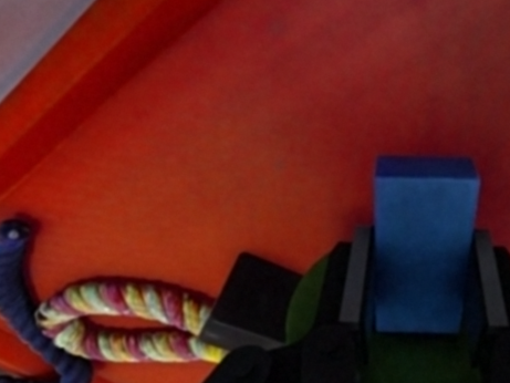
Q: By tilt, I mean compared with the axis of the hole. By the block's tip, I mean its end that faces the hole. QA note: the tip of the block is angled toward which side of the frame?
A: Right
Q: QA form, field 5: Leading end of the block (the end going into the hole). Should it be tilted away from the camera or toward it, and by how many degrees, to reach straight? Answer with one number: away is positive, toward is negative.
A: 6°
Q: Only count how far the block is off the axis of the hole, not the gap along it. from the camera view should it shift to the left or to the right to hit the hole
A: to the left
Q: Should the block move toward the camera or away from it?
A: away
